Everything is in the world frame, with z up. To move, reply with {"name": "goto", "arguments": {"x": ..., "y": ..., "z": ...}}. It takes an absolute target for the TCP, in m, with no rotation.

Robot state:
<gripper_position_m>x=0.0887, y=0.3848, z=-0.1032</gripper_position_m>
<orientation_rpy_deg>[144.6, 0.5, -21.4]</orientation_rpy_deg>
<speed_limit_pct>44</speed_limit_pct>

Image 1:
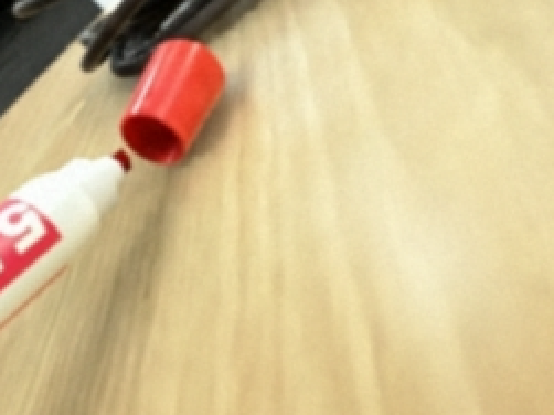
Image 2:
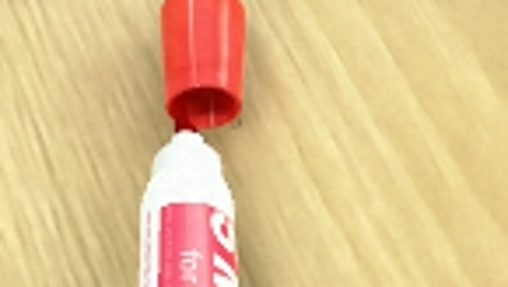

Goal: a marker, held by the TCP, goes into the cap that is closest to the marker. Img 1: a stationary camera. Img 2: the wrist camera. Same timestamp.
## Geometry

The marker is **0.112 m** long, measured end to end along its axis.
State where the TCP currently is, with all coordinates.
x=0.0887, y=0.3848, z=-0.1032
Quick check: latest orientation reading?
[144.6, 0.5, -21.4]
